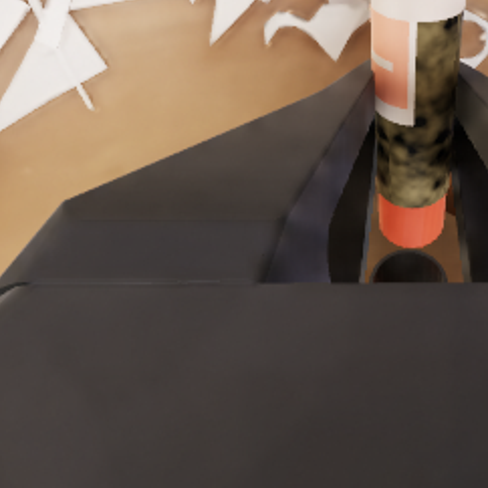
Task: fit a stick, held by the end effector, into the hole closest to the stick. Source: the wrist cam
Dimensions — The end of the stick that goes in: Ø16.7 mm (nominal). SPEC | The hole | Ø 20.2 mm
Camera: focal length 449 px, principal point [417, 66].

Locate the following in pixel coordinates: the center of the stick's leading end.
[411, 222]
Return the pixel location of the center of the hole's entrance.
[408, 283]
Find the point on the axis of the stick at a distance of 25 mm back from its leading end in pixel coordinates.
[413, 149]
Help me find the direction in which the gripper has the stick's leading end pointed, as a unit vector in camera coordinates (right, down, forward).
[-0.03, 0.86, 0.51]
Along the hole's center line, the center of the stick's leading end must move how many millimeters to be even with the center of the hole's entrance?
23 mm
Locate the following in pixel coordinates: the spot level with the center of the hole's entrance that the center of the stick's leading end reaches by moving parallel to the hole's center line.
[409, 275]
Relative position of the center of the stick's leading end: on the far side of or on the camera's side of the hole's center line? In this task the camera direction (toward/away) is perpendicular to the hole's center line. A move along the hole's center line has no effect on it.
Far side
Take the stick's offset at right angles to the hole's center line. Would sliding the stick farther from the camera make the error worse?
Yes
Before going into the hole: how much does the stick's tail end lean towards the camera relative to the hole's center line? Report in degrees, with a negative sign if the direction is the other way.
0
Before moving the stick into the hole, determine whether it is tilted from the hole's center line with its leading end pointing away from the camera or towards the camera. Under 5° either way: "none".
none
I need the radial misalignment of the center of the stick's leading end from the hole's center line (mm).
2
